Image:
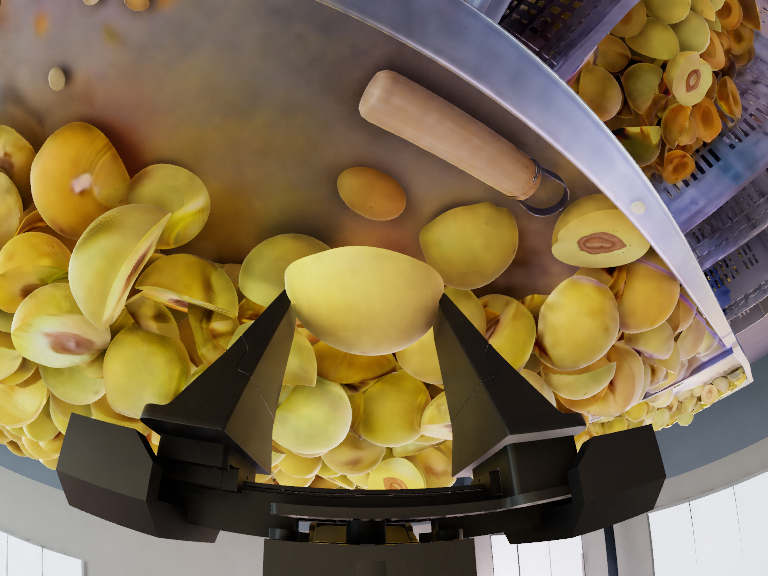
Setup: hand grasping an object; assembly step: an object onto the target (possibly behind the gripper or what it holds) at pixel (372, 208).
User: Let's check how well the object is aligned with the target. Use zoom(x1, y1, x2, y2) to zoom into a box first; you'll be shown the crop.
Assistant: zoom(240, 170, 500, 430)
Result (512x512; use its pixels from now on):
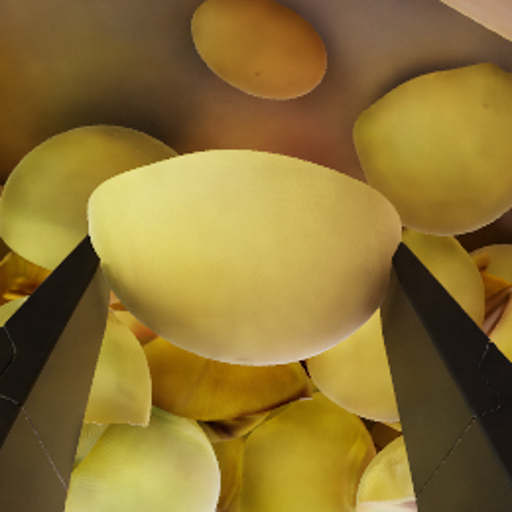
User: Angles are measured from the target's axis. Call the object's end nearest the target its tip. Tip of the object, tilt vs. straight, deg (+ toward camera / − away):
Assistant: 11°
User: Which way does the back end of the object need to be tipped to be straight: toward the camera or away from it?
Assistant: The back end needs to be tipped toward the camera.
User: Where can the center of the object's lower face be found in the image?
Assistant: [248, 227]
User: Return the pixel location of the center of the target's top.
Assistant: [260, 75]
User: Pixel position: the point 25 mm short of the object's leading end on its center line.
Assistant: [249, 340]
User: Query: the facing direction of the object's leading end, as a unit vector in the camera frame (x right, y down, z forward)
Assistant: [-0.02, -0.91, 0.41]
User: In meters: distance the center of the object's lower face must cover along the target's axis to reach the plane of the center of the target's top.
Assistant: 0.0488 m
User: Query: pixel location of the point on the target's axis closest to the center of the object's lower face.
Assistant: [266, 228]
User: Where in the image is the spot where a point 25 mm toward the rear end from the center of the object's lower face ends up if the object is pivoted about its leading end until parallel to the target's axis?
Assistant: [251, 331]
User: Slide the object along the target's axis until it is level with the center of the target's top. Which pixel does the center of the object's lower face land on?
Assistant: [246, 75]
